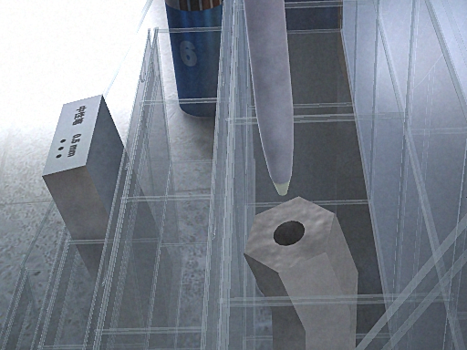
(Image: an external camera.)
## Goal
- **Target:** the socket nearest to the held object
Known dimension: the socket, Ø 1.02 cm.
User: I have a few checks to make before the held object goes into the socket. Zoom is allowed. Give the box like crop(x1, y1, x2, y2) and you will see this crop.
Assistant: crop(200, 100, 400, 300)
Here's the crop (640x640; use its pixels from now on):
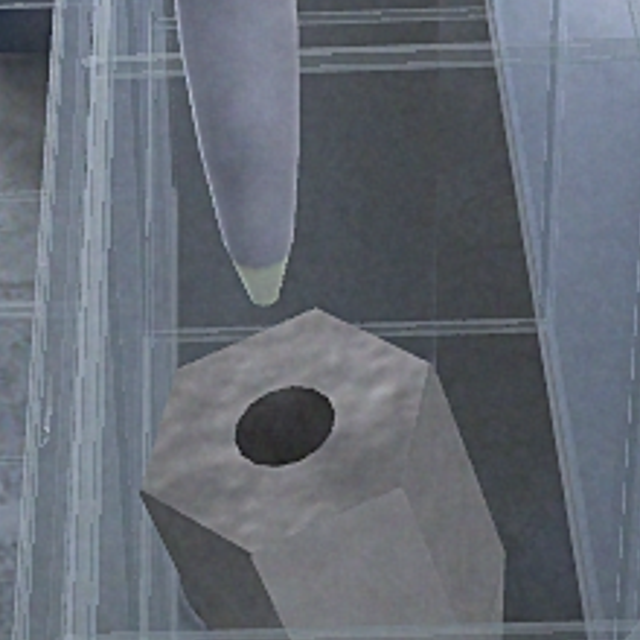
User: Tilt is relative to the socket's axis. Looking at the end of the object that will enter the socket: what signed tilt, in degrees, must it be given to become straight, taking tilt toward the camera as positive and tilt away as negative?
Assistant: -2°
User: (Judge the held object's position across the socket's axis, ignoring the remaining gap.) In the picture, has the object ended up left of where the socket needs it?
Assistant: No
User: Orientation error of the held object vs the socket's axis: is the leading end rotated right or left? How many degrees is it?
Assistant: 14° left
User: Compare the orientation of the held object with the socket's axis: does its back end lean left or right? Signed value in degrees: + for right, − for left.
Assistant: +14
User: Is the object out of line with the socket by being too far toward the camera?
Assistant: No
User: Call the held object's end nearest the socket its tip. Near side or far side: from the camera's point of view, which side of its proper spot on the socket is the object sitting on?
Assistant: Far side
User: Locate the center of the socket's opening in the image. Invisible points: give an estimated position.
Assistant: (284, 426)
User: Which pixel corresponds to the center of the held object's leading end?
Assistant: (264, 296)
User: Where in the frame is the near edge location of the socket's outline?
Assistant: (299, 461)
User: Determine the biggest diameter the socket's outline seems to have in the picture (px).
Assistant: 103
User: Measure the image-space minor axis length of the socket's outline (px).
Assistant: 75
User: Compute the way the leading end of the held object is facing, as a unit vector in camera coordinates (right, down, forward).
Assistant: [0.11, 0.78, 0.62]
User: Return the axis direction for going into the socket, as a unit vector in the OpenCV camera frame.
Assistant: [0.32, 0.68, 0.66]
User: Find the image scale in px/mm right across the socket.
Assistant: 10.3
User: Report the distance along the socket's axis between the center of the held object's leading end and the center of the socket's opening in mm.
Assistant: 13 mm
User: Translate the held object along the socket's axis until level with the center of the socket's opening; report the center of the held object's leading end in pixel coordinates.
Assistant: (302, 385)
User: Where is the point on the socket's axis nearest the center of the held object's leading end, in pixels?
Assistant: (245, 337)
